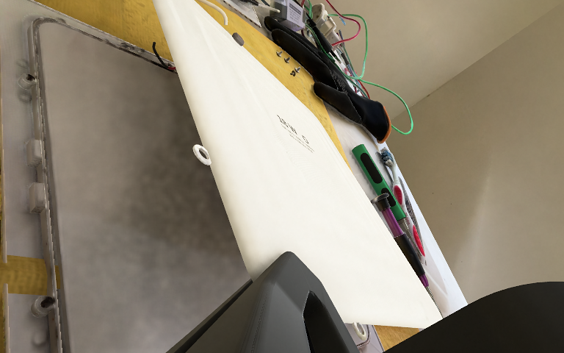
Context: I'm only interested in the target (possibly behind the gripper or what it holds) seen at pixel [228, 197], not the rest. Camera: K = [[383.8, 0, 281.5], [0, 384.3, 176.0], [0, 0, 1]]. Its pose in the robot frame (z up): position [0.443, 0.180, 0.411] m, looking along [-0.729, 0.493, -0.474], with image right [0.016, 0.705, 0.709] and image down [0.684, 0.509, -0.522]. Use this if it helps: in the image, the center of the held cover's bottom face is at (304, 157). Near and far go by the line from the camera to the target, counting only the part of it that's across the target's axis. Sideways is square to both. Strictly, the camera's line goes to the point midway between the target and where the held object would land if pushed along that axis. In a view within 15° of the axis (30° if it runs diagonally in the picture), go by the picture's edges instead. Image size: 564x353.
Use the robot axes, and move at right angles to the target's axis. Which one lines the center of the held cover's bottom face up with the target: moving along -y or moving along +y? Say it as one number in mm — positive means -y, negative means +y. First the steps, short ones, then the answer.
Move toward the bottom of the picture ≈ -7.6 mm, along [0.54, 0.84, 0.00]
Move to the far side ≈ -16.7 mm, along [-0.84, 0.54, 0.00]
y: -7.6 × 0.84 + -16.7 × 0.54 = -15.4 mm
Final answer: 15.4
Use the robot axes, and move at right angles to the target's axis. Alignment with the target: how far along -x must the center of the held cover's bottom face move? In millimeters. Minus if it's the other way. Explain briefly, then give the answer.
Move toward the bottom of the picture ≈ -7.6 mm, along [0.54, 0.84, 0.00]
Move to the far side ≈ -16.7 mm, along [-0.84, 0.54, 0.00]
x: -7.6 × 0.54 + -16.7 × -0.84 = 9.9 mm
Final answer: -9.9
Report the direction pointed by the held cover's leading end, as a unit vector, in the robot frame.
[0.18, -0.10, -0.98]
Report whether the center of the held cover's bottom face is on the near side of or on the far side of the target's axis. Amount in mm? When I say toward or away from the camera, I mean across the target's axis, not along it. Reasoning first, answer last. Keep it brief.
Leading end at (304, 157), target at (228, 197)
Gap along the axis ≈ 45.8 mm
Pushed straight on, it lands at (249, 198)
Its miss has a component of 16.3 px to the far side
Scale that way ≈ 0.98 px/mm
Offset = 16.3 / 0.98 = 16.6 mm
Final answer: 16.6 mm to the far side
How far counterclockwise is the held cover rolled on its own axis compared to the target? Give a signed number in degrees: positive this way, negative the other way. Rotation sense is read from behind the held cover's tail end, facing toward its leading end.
-7
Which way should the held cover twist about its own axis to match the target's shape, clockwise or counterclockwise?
counterclockwise
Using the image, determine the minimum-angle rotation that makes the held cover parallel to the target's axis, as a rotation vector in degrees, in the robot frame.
[6, 11, 0]
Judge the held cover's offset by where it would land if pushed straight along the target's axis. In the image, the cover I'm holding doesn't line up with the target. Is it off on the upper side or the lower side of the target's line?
lower
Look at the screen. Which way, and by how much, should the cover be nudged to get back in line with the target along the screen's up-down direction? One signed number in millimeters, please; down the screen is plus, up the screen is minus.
-7.6 mm
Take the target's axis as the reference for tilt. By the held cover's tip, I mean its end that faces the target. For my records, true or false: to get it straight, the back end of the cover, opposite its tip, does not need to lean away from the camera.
True
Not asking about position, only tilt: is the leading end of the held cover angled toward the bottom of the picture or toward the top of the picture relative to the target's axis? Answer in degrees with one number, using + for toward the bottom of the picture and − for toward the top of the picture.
1
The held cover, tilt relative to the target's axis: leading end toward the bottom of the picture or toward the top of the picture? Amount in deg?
1° down
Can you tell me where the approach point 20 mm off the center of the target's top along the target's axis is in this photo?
(251, 179)
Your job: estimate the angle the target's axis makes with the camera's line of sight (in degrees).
53
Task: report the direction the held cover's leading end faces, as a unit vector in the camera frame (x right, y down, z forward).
[-0.76, 0.59, 0.28]
